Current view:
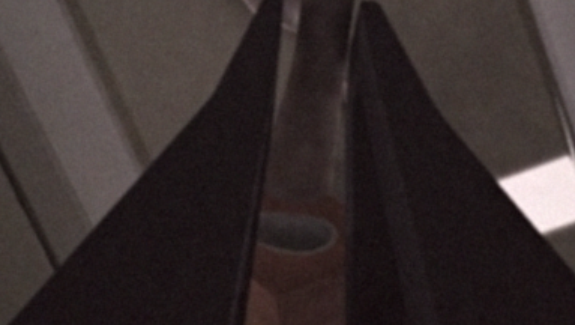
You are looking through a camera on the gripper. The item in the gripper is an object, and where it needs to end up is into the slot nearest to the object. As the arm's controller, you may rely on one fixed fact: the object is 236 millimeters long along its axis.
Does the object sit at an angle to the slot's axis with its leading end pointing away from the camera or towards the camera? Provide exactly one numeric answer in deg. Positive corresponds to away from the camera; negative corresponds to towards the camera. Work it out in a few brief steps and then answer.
If it were straight, the object would be seen about 36° from end-on
It's seen about 31° from end-on
Its rear end leans 36 - 31 = 5° towards the camera, so its leading end points away from the camera
Answer: 5
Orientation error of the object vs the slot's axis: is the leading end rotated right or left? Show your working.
Leading end at [292, 199]
50 mm back along its center line: [309, 68]
If it were straight, that would be at [278, 53]
The difference has a component of 28.5 px right
At about 4.98 px/mm, that's 28.5 / 4.98 = 5.7 mm
Its rear end leans asin(5.7 / 50) = 7° that way, so its leading end points left
Answer: left
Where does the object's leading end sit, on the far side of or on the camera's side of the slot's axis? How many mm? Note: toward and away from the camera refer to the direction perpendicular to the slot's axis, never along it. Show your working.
Leading end at [292, 199], slot at [289, 232]
Gap along the axis ≈ 5.3 mm
Pushed straight in, it lands at [293, 211]
Its miss has a component of 20.5 px away from the camera
Scale that way ≈ 3.28 px/mm
Offset = 20.5 / 3.28 = 6.2 mm
Answer: 6.2 mm to the far side
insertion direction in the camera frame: [0.07, 0.71, 0.70]
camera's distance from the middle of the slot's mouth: 17.1 cm
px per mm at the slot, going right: 3.9
